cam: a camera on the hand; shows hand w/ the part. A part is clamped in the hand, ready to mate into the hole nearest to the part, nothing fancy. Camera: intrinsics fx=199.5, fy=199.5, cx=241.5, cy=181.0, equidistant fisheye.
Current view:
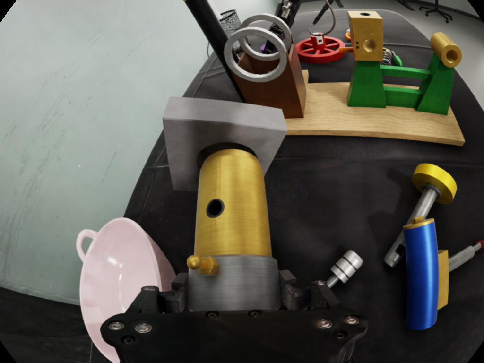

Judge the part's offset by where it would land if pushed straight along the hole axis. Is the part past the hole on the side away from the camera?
No
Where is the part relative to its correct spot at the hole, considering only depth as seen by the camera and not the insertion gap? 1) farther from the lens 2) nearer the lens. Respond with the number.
2
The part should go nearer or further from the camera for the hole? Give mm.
Further, 5.1 mm.
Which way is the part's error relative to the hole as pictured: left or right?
Right
